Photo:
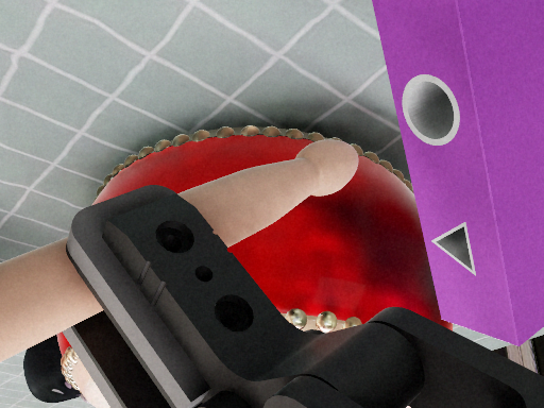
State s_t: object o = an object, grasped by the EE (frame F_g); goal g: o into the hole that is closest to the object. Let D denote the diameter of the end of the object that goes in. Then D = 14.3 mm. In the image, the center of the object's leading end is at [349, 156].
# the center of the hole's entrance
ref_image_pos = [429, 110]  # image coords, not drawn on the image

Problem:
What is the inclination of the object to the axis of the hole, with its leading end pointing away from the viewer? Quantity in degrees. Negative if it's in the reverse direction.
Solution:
14

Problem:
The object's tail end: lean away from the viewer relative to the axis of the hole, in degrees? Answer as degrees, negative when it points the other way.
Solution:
-14

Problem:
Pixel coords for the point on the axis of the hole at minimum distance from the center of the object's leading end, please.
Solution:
[346, 148]

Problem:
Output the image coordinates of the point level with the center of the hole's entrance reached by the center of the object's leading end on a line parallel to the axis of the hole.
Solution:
[432, 117]
